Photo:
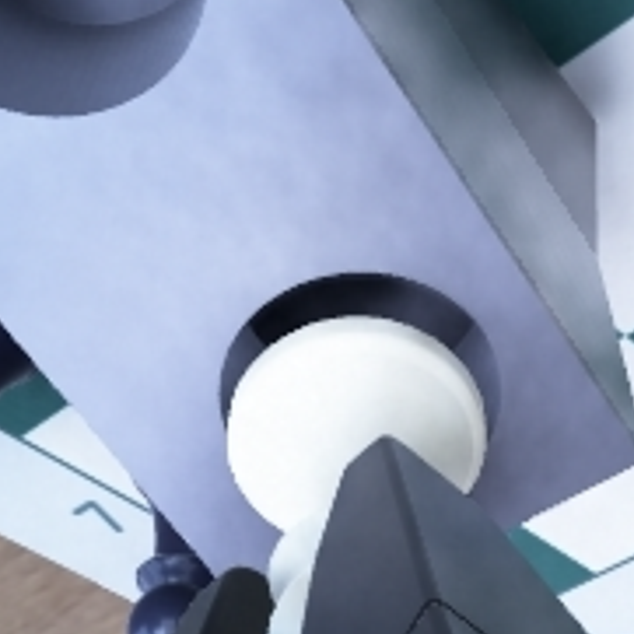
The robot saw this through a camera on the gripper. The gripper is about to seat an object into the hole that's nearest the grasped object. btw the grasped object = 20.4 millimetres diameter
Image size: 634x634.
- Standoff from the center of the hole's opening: 0 mm
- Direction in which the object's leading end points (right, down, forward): [-0.08, -0.44, 0.90]
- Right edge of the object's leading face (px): (483, 420)
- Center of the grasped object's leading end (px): (357, 421)

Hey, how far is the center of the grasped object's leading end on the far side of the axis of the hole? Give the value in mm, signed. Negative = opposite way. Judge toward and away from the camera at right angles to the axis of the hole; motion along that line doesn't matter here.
2

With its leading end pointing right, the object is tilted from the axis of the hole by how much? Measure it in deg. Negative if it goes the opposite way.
0

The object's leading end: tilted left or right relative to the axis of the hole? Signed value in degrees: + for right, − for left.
0
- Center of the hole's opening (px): (361, 396)
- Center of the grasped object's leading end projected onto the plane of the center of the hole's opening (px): (357, 420)
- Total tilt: 0°
